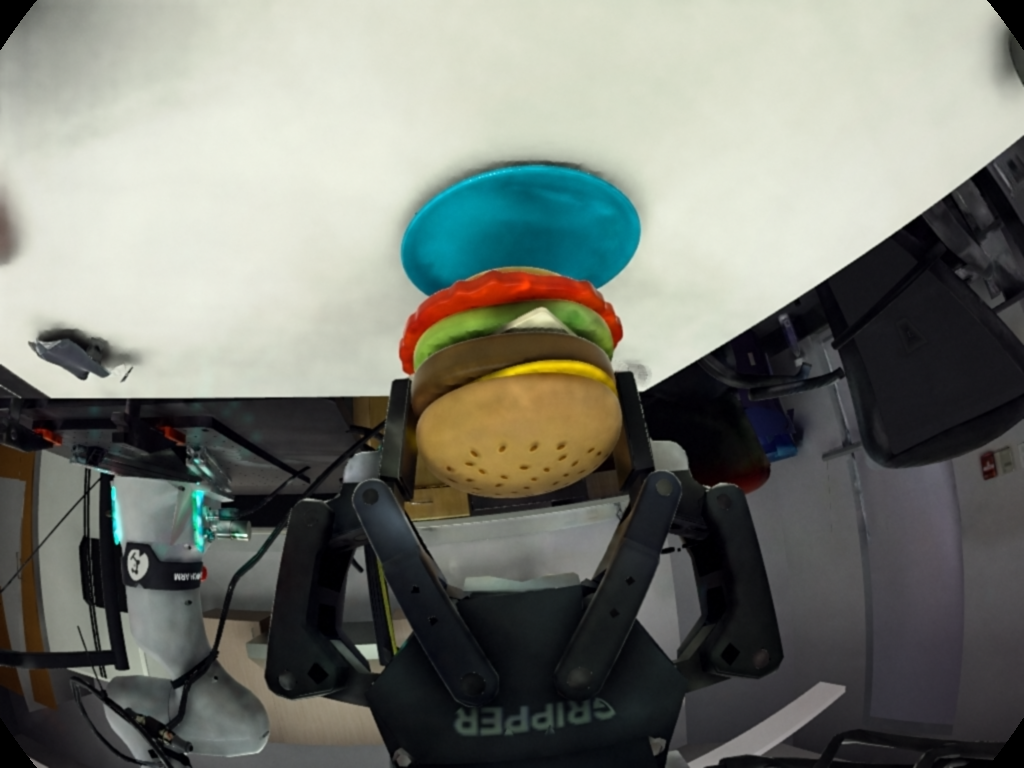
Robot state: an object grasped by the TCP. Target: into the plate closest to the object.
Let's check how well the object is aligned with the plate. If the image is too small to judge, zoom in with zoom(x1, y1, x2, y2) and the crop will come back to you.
zoom(350, 30, 870, 550)
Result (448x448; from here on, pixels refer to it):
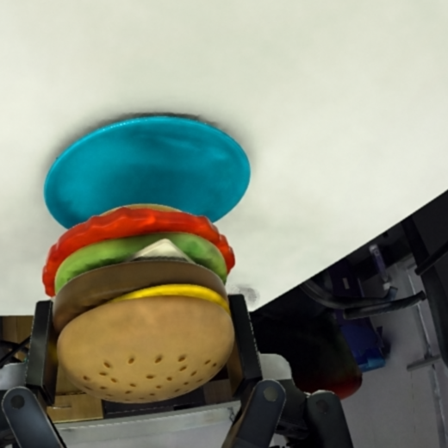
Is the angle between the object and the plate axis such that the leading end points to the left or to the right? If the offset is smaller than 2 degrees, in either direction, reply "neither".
neither
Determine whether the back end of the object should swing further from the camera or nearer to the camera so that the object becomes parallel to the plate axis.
Further
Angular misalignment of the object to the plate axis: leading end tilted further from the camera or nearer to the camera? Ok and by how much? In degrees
Further, 9.9 degrees
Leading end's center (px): [136, 250]
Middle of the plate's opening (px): [148, 194]
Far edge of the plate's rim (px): [153, 240]
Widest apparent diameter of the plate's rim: 197 px
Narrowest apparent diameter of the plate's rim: 116 px
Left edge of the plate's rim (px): [52, 211]
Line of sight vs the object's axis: 53.0 degrees
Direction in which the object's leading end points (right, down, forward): [-0.12, -0.87, 0.48]
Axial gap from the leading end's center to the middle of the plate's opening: 30 mm
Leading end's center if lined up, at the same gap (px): [157, 247]
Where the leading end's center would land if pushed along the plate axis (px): [128, 197]
